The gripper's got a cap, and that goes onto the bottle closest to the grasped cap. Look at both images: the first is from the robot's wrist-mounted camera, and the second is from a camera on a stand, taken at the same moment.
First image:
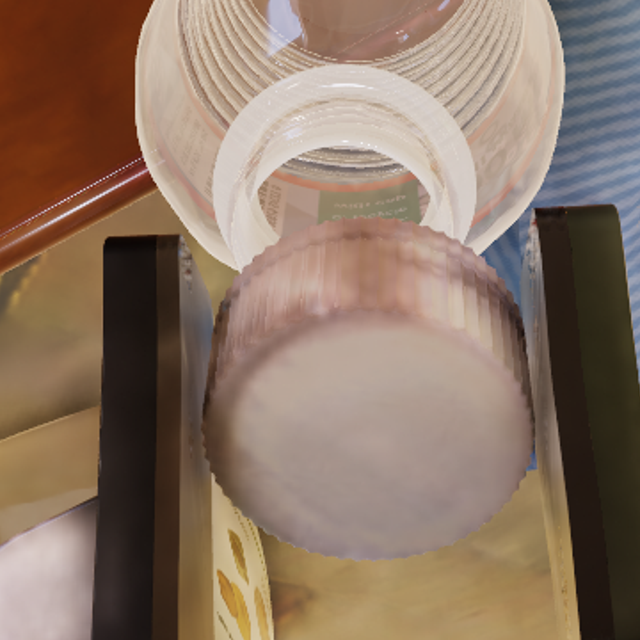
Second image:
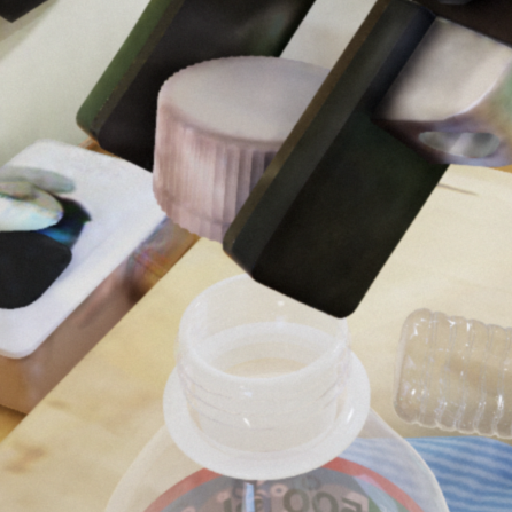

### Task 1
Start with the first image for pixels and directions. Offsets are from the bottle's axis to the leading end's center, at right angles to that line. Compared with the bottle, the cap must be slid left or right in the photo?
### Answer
Left
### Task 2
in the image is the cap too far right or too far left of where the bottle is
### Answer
too far right
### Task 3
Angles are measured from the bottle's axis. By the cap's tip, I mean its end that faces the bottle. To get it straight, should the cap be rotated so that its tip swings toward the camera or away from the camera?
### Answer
Away from the camera
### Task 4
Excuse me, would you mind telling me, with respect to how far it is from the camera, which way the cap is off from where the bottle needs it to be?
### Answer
Too far from the camera
